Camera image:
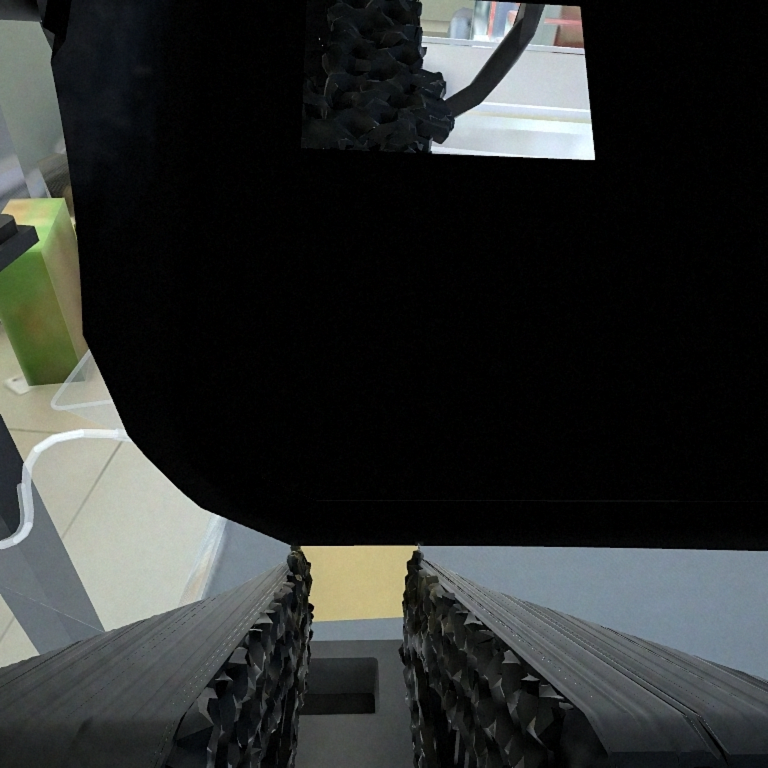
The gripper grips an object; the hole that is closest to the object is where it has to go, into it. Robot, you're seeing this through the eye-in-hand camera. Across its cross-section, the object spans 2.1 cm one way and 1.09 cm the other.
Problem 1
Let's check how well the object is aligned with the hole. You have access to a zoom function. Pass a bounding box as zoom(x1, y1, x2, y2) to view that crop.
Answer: zoom(220, 488, 500, 768)
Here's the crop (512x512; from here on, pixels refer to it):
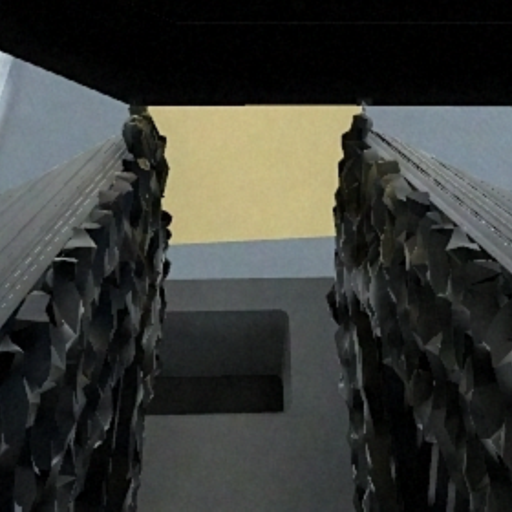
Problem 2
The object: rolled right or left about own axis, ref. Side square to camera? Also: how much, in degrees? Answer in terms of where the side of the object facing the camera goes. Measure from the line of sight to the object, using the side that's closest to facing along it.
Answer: Right, 5°
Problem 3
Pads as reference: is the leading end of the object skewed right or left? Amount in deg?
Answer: Right, 1°
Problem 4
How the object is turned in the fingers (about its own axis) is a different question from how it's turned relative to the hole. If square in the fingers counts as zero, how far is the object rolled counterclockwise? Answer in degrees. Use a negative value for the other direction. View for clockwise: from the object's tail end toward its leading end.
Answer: 3
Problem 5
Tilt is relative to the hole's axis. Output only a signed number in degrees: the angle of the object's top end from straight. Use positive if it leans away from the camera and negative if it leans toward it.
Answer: 7
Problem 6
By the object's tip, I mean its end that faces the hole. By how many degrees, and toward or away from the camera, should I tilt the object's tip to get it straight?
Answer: 7 degrees, away from the camera.
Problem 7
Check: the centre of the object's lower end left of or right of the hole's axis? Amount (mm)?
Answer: Right, 5 mm
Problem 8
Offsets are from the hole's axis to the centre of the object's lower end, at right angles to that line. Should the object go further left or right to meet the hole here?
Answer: left
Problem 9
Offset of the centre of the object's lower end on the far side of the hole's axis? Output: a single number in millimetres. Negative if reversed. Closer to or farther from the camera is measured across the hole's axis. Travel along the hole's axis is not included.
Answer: 1
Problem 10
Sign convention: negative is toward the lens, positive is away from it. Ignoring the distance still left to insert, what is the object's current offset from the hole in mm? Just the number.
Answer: 1
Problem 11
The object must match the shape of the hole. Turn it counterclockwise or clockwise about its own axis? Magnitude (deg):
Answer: Clockwise, 2°
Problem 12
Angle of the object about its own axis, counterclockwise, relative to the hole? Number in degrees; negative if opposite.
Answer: 2
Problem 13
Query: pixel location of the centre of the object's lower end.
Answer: (247, 201)
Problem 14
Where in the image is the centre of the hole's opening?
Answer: (201, 360)
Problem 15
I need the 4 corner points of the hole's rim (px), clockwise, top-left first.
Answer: (116, 312), (289, 309), (292, 412), (106, 416)
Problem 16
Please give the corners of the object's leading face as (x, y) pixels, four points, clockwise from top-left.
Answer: (152, 165), (336, 157), (349, 239), (149, 249)
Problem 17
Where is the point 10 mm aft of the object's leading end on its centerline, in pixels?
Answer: (249, 137)
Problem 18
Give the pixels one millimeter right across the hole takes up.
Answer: 7.8
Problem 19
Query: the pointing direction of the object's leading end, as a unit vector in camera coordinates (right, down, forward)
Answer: [-0.05, 0.86, 0.51]
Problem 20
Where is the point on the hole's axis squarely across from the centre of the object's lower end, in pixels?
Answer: (200, 212)
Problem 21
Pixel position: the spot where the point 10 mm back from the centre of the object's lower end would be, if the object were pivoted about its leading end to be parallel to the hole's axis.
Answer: (249, 147)
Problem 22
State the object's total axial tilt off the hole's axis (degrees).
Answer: 7°
